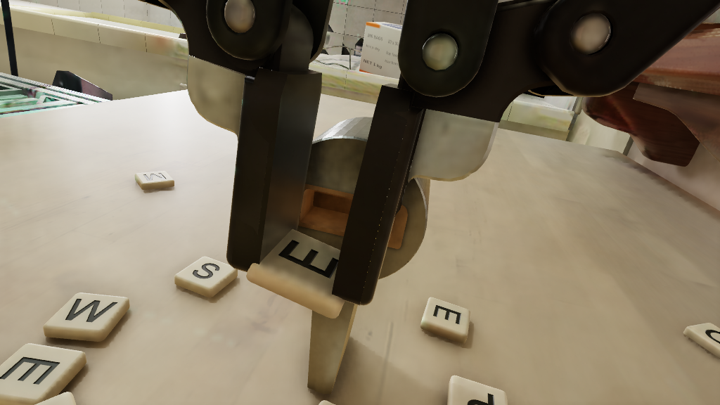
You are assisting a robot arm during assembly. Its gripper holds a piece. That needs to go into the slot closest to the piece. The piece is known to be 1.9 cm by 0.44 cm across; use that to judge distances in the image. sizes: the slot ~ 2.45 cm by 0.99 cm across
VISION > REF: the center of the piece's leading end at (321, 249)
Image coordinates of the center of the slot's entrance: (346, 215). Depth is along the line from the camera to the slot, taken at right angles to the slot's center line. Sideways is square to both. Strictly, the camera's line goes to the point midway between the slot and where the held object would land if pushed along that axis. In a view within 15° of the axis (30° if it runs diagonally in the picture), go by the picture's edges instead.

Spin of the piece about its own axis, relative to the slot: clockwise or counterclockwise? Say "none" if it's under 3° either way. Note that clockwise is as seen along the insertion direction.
Clockwise

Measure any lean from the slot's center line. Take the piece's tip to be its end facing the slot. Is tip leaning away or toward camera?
away

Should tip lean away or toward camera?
toward

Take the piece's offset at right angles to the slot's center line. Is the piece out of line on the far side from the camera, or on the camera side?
On the far side from the camera, 3.7 mm.

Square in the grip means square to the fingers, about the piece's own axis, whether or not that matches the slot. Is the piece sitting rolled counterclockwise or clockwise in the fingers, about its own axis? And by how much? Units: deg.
Clockwise, 9.5°
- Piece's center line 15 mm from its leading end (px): (299, 280)
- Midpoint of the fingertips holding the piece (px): (311, 266)
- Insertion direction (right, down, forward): [0.19, -0.36, 0.91]
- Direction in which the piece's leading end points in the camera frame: [0.18, -0.29, 0.94]
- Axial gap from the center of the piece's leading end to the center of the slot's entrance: 13.8 mm
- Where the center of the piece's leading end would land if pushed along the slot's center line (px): (336, 224)
